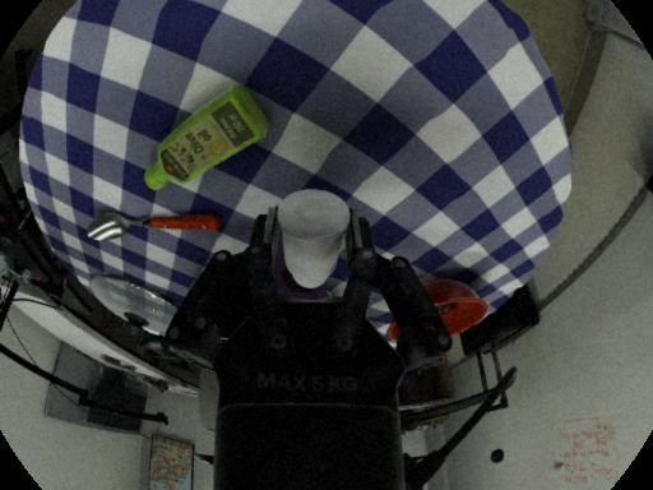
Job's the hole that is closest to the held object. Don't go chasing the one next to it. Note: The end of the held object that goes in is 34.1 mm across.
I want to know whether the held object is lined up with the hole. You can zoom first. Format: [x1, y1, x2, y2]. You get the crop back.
[230, 190, 420, 380]
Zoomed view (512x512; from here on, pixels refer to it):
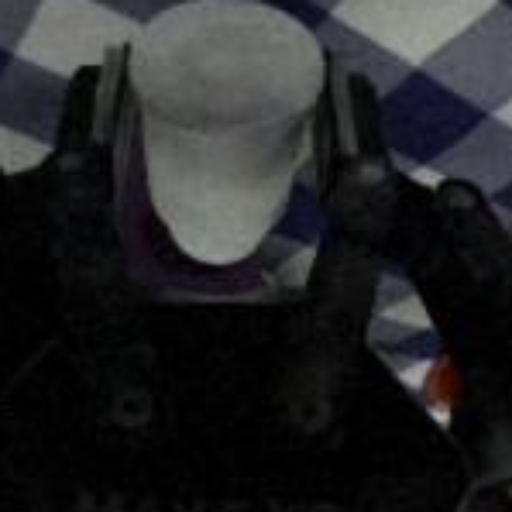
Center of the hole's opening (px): (191, 230)
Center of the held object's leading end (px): (217, 226)
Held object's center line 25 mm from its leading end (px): (220, 177)
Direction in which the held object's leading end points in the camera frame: [-0.08, 0.65, 0.76]
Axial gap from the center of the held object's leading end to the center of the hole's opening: 36.5 mm
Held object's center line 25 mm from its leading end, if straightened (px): (234, 178)
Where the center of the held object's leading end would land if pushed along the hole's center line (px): (197, 282)
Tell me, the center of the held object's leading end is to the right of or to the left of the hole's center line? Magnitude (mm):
7.7 mm right
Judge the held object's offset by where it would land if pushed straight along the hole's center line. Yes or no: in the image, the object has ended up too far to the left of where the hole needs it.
No
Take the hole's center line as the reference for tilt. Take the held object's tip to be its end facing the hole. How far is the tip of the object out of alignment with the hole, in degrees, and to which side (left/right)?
9 degrees, right
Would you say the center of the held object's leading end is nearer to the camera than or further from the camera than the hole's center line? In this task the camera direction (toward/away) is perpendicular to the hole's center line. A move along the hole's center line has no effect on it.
Nearer
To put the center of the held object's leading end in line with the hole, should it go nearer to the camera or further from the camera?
Further
